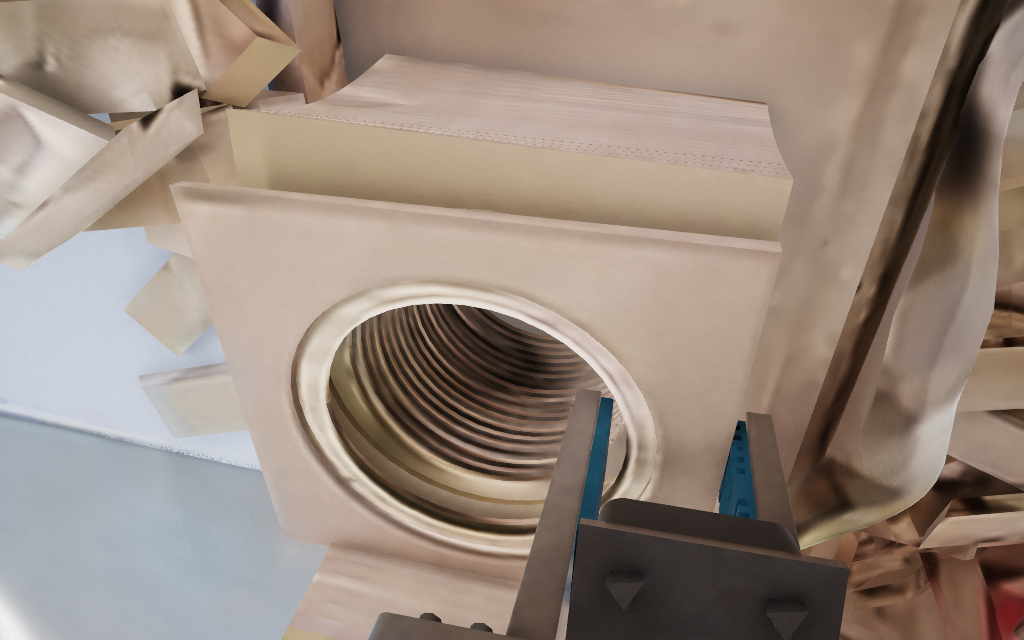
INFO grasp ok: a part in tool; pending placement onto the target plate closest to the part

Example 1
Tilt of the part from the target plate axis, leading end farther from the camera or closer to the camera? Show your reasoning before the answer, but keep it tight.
If it were straight, the part would be seen about 43° from end-on
It's seen about 49° from end-on
Its back end leans 49 - 43 = 6° farther from the camera, so its leading end points closer to the camera
Answer: closer
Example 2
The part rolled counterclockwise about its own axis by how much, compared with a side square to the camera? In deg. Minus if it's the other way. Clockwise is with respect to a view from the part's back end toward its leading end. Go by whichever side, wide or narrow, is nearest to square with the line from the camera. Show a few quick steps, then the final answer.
Across its leading end, its midline runs from [248, 387] to [725, 459]
Square to the camera, that would run from [241, 341] to [705, 501]
So it's rolled about 16° counterclockwise
Answer: 16
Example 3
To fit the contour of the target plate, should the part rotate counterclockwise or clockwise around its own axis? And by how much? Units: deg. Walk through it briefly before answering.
Across its leading end, its midline runs from [248, 387] to [725, 459]
Matched to the target plate, that would run from [246, 381] to [723, 465]
So it's rolled about 2° counterclockwise
Answer: 2 degrees clockwise
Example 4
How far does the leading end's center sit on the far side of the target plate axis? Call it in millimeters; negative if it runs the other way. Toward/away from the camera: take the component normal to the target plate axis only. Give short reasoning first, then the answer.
Leading end at [473, 421], target plate at [484, 375]
Gap along the axis ≈ 9.4 mm
Pushed straight on, it lands at [482, 398]
Its miss has a component of 22.7 px farther from the camera
Scale that way ≈ 2.95 px/mm
Offset = 22.7 / 2.95 = 7.7 mm
Answer: 7.7
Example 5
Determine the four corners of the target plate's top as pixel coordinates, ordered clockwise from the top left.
[223, 106], [797, 178], [687, 583], [287, 498]
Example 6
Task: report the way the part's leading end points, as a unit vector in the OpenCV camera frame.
[0.21, -0.62, 0.76]
